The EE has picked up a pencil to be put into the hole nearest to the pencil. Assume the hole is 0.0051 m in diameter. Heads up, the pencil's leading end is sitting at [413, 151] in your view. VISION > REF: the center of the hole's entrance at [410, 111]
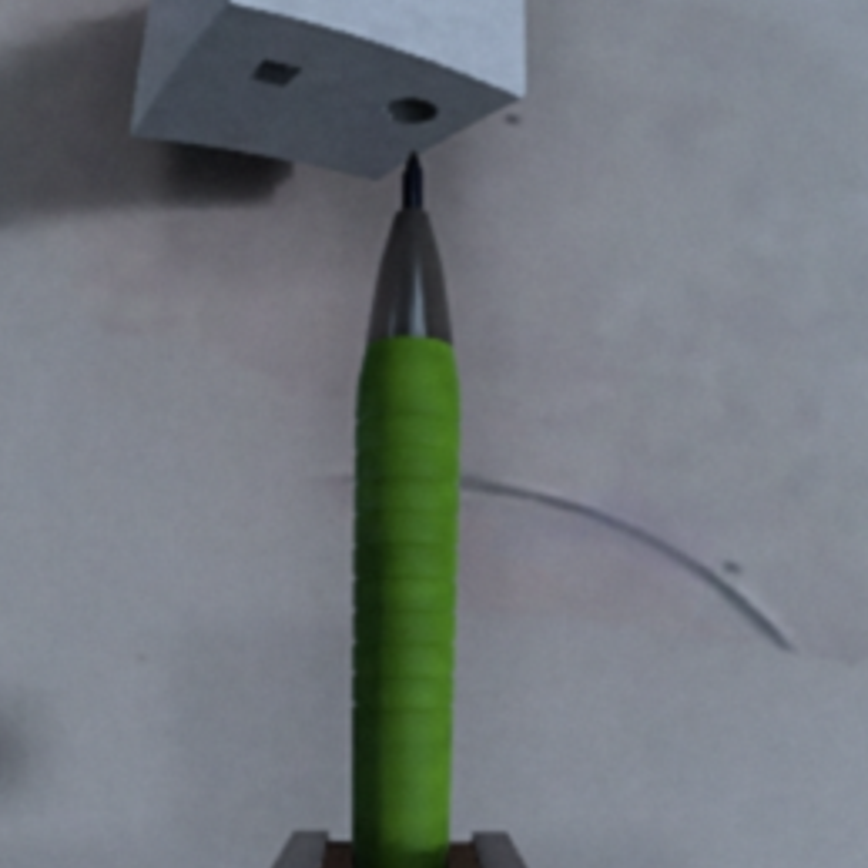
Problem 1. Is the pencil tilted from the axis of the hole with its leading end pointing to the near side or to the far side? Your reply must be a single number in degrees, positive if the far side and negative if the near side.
1
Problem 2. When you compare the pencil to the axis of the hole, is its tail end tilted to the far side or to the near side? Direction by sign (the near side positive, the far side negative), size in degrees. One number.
1
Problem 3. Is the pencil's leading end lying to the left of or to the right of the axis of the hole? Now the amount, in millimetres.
0 mm
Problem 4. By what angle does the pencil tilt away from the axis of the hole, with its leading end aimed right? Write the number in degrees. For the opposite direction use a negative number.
0
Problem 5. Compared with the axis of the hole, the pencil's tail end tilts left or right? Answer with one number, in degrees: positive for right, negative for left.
0
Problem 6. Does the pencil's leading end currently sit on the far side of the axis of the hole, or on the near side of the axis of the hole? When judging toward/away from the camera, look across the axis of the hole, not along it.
far side
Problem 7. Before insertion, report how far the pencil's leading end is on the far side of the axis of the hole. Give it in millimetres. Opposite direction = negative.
4
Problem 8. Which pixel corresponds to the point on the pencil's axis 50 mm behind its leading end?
[401, 624]
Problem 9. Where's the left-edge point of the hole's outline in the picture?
[382, 110]
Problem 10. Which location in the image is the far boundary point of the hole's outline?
[410, 123]
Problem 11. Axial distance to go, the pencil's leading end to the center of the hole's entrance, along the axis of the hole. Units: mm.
3 mm
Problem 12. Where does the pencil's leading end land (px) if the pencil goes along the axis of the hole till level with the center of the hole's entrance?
[414, 130]
